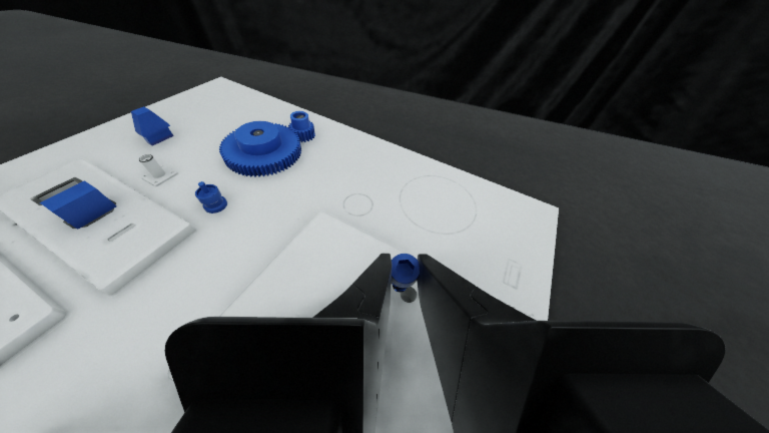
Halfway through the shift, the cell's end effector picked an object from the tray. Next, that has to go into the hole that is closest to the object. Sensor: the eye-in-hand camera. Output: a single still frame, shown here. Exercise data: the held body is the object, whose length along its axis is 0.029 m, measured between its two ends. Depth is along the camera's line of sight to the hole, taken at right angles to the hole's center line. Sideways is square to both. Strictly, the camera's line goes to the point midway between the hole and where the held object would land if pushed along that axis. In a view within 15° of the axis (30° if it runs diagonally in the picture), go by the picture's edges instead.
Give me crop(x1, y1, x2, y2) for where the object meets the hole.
crop(340, 210, 450, 320)
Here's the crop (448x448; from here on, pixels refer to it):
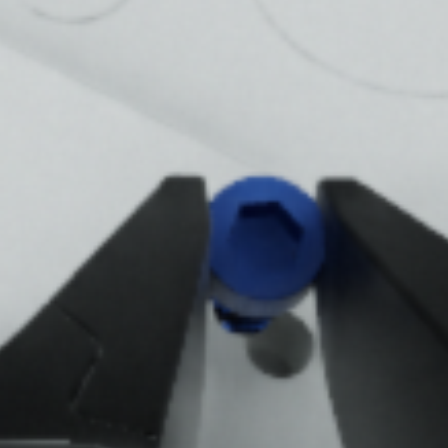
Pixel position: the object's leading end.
[243, 301]
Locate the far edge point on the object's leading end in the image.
[255, 270]
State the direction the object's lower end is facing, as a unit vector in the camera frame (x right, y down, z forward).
[-0.02, 0.47, 0.88]
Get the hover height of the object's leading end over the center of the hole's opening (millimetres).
9 mm
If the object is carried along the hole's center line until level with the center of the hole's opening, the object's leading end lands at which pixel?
[234, 329]
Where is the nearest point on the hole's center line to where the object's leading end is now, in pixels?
[290, 314]
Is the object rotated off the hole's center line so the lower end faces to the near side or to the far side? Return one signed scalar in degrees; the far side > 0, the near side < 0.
11
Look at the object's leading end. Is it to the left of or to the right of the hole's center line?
Left
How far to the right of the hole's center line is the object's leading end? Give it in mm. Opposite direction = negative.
-6
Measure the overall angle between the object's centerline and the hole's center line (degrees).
11°
